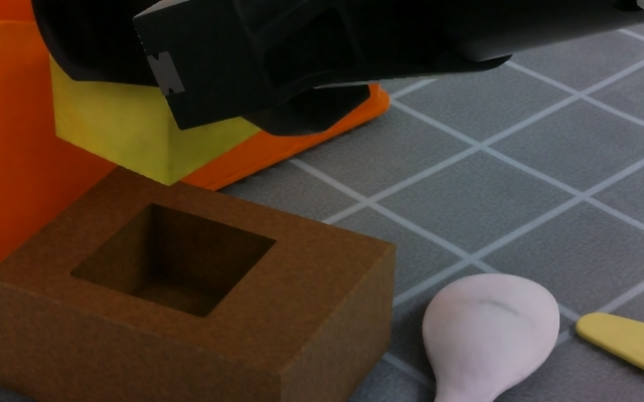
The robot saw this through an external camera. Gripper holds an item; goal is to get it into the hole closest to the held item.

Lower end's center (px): (164, 131)
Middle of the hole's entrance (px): (175, 257)
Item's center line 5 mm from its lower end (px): (163, 112)
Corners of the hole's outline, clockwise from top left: (67, 274), (150, 201), (280, 240), (203, 319)
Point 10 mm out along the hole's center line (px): (174, 221)
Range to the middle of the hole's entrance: 39.3 cm
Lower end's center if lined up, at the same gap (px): (172, 133)
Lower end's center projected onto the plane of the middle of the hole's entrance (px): (167, 255)
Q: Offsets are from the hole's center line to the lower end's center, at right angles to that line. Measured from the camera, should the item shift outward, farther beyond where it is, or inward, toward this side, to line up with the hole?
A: Inward
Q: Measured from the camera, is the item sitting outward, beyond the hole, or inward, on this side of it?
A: Outward
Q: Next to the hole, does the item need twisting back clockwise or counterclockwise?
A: counterclockwise
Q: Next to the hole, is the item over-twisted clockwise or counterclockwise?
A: clockwise
